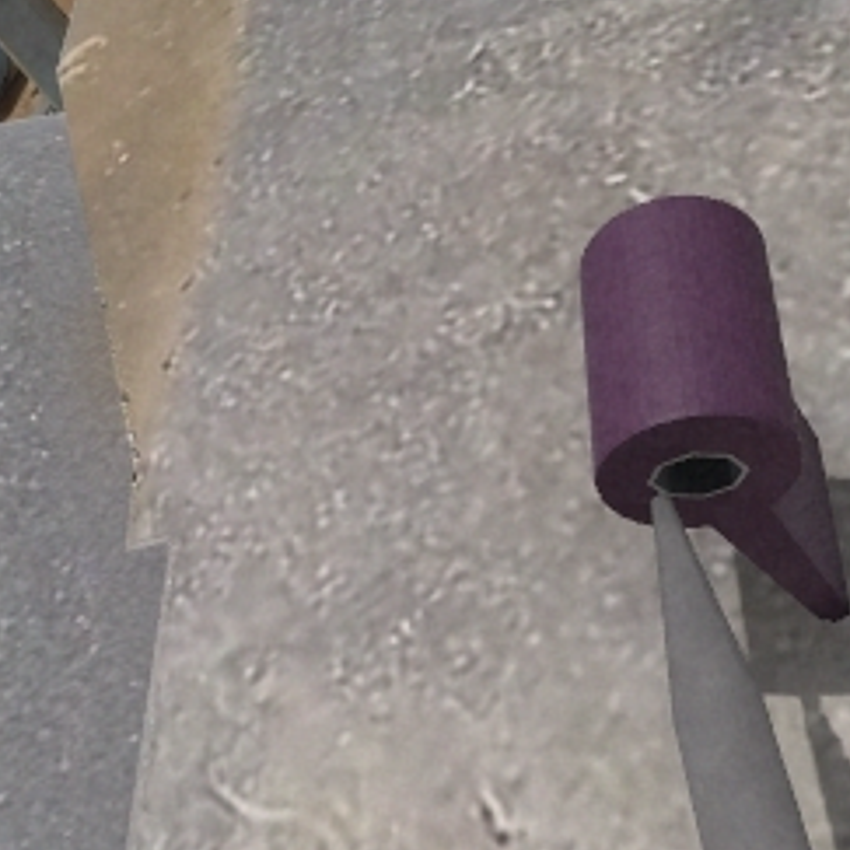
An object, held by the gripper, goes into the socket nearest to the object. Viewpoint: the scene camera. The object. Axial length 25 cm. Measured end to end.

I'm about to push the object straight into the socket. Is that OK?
No. Swing the object's rear end 6.9° left and 10.4° farther from the camera, pivoting on its leading end. Move the object 0.004 m right and 0.001 m closer to the camera. Then slide it straight in.
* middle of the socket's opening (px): (698, 476)
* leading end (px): (660, 500)
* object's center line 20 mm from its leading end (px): (704, 662)
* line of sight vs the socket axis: 57.3°
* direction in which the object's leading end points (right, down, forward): [-0.12, -0.77, 0.63]
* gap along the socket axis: 0.001 m
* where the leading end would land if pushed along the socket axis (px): (659, 488)
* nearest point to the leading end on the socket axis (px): (699, 488)
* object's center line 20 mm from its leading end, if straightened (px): (680, 684)
